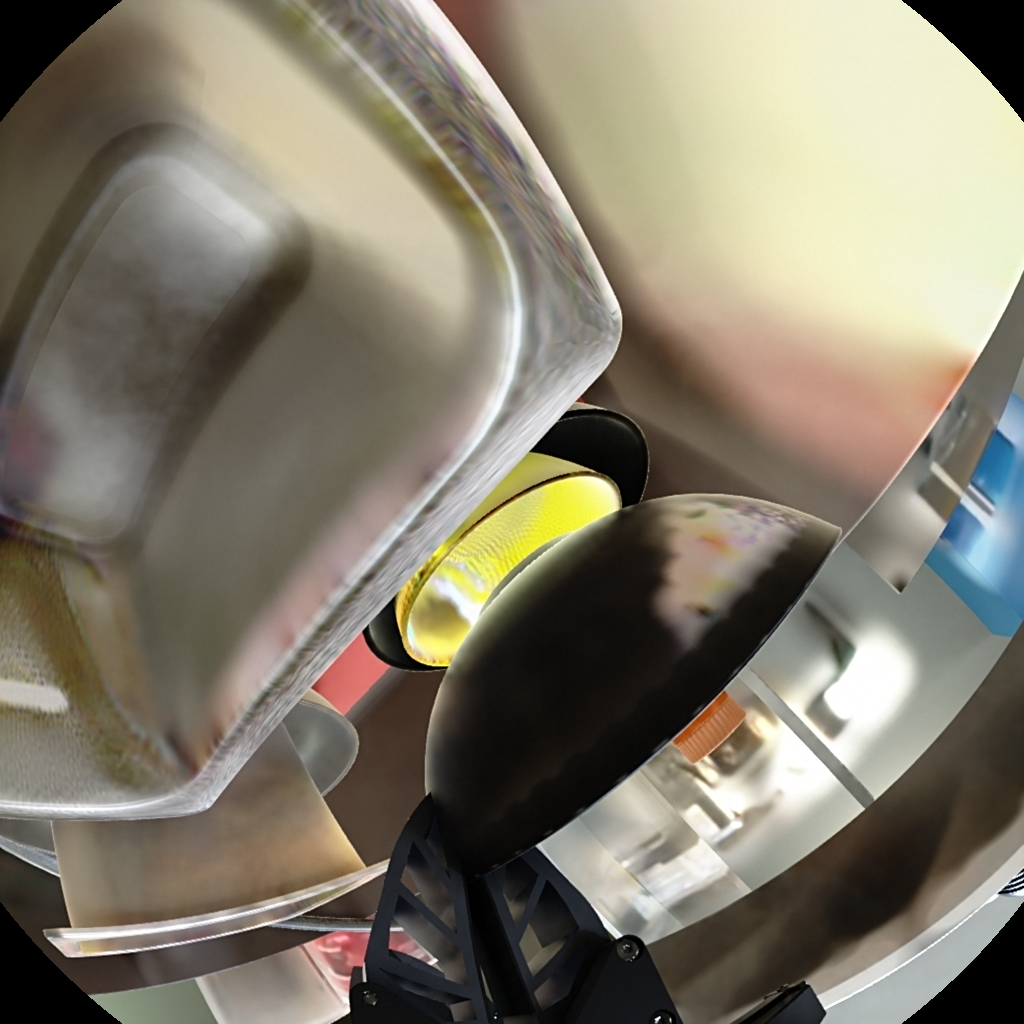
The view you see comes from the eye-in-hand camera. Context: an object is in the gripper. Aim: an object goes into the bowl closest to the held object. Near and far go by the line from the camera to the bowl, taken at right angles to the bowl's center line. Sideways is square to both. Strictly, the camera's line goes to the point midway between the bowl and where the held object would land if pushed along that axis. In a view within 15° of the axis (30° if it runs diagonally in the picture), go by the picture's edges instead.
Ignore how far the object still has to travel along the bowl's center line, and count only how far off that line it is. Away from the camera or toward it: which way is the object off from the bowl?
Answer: toward
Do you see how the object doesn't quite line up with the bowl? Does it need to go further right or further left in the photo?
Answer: It needs to go further left.
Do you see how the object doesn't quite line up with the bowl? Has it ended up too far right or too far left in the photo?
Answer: It's ended up too far right.
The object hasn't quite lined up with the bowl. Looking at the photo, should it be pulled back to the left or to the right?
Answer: It should be pulled back to the left.
